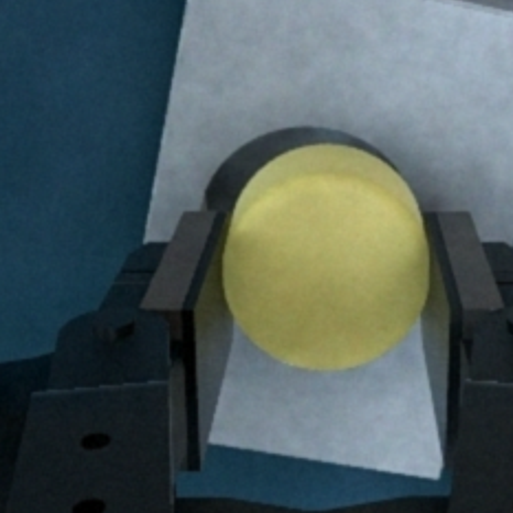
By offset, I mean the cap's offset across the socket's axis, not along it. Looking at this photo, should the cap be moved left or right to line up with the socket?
It should be moved left.
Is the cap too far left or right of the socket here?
right
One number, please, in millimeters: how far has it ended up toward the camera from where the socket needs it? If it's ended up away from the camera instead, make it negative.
+0.8 mm
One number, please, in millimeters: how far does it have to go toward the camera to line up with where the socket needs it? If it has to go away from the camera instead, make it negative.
-0.8 mm
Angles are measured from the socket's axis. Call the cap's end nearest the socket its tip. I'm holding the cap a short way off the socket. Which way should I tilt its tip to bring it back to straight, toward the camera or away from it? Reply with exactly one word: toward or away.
toward
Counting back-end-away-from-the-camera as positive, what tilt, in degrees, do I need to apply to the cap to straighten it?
9.5 degrees
